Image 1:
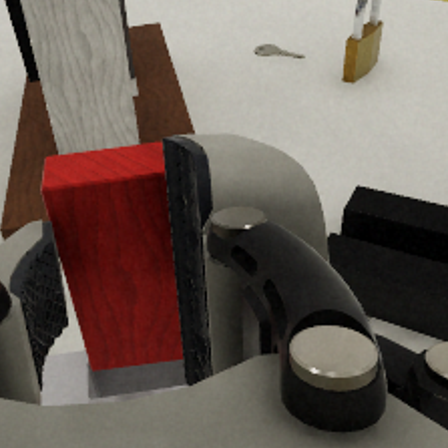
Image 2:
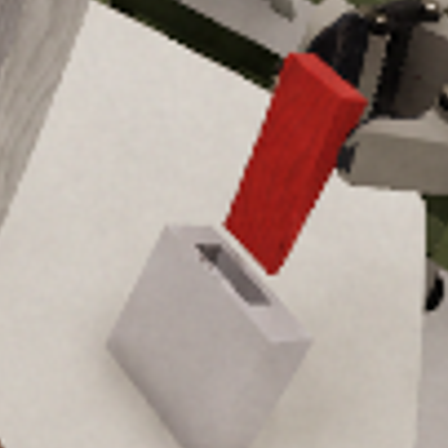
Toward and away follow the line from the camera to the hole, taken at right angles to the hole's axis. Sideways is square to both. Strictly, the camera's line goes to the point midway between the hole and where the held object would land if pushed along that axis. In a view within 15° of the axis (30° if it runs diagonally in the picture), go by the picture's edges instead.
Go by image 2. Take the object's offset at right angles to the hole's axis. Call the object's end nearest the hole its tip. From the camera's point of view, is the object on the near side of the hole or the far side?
The far side.
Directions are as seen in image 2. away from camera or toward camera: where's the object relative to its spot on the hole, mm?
away from camera, 2.6 mm
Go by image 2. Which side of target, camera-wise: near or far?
Far.
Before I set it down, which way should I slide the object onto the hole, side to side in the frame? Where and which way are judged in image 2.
Left
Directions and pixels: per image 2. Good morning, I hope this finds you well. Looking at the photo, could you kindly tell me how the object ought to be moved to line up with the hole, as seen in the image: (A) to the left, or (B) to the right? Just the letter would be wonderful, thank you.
A
